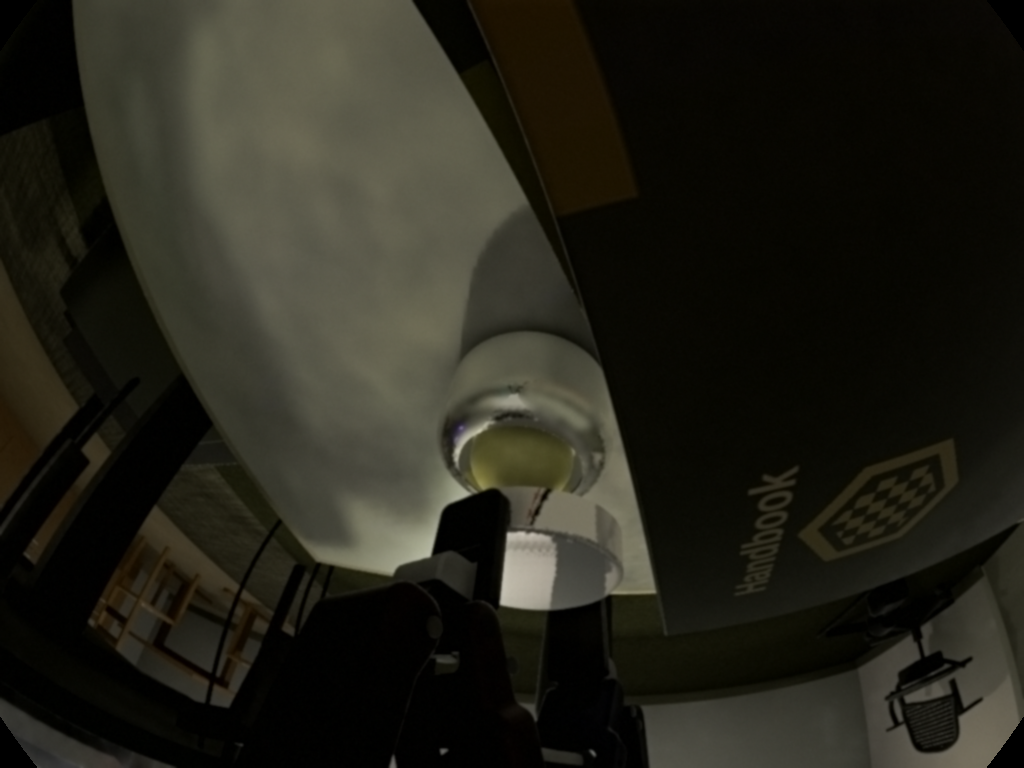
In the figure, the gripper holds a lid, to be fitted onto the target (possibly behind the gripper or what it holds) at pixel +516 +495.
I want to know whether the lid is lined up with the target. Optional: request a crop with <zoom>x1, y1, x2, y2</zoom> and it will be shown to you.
<zoom>410, 420, 660, 670</zoom>
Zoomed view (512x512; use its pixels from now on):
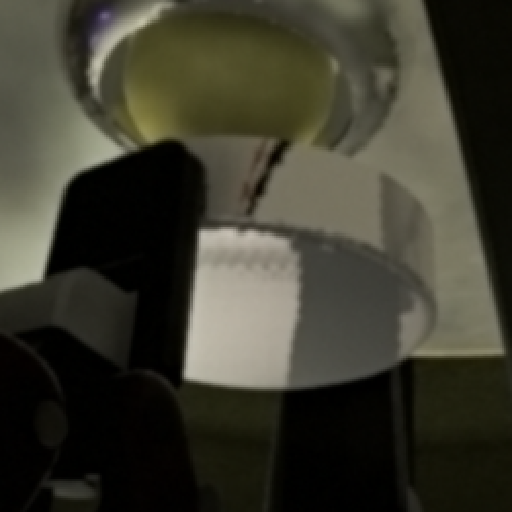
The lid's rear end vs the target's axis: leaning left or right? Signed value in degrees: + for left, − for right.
0
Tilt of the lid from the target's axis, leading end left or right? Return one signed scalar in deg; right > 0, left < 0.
0
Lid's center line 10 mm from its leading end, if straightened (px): (243, 296)
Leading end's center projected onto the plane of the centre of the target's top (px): (259, 158)
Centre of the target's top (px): (218, 153)
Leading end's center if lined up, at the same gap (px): (204, 240)
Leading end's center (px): (249, 246)
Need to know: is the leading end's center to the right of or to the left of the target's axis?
Right
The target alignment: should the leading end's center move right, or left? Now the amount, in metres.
0.008 m left
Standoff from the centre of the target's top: 0.019 m
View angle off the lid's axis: 60°
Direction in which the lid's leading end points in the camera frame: [0.12, -0.62, 0.78]
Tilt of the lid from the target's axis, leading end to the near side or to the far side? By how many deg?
0°
